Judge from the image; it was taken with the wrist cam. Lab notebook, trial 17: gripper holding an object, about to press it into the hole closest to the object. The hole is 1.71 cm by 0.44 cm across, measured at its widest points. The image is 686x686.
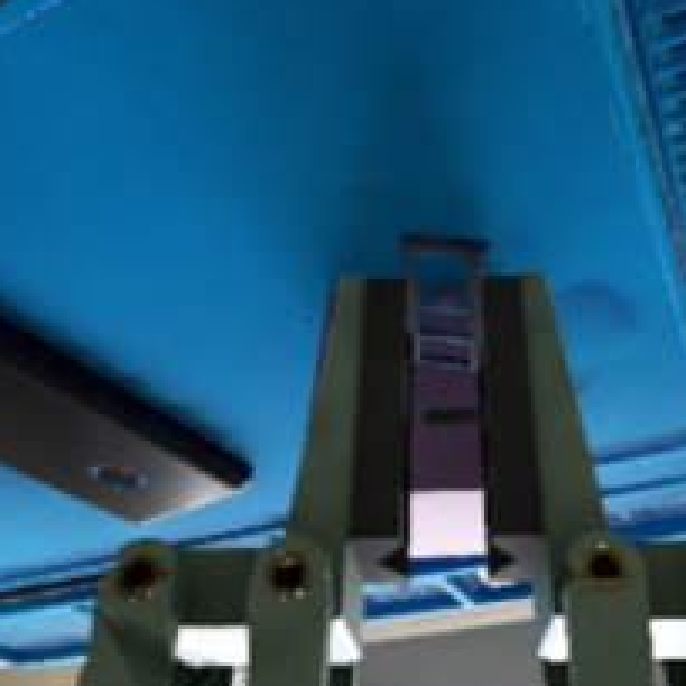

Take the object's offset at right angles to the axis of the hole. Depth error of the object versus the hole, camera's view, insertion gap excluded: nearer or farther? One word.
nearer
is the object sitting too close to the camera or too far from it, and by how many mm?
too close to the camera, 6.9 mm
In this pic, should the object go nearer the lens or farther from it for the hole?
Farther
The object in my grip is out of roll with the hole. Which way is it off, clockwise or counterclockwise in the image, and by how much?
Clockwise, by 9°.
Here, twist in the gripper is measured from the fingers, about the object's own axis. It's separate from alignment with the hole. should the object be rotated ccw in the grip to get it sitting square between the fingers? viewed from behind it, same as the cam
yes
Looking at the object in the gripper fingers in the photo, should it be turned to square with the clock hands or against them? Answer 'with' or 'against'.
against
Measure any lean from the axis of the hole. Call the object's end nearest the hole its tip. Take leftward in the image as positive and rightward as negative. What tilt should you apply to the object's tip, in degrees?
-3°
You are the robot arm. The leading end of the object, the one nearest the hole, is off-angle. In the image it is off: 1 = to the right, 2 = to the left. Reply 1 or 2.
2
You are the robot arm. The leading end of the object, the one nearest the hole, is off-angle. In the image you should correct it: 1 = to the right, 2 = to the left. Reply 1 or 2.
1
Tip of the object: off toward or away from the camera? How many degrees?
Away, 5°
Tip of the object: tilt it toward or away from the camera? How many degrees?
Toward, 5°
